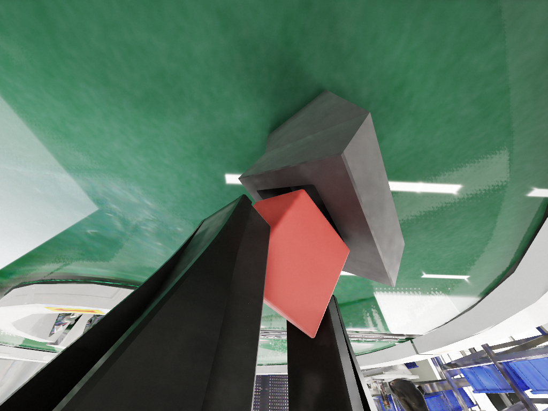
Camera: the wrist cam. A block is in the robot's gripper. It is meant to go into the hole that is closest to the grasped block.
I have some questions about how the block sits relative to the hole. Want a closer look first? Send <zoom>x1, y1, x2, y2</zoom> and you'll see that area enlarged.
<zoom>240, 130, 410, 300</zoom>
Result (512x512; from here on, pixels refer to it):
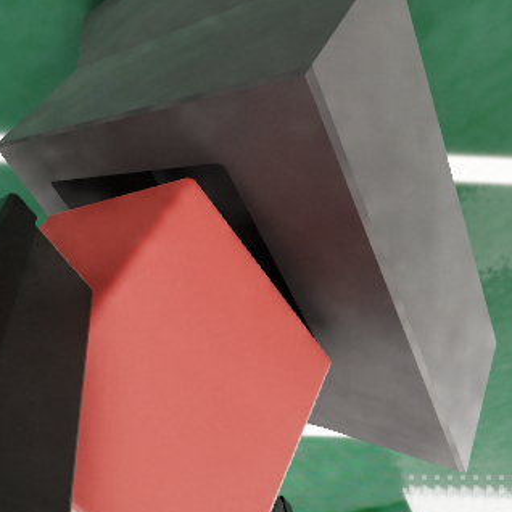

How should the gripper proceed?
Roll the block 9° clockwise, as seen from its back end. Shift the block 2 mm left and 2 mm to the far side. Then slide it straight in.

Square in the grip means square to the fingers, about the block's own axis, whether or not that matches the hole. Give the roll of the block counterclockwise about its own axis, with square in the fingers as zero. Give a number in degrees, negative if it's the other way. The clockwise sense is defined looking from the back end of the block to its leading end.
5

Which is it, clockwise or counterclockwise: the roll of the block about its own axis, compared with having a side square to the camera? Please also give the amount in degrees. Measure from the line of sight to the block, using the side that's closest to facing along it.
clockwise, 33°
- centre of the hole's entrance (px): (175, 260)
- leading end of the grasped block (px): (176, 279)
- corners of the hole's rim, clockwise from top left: (49, 181), (222, 162), (321, 351), (148, 316)
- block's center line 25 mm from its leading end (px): (87, 417)
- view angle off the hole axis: 60°
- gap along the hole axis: 4 mm
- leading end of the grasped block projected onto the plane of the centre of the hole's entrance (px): (187, 262)
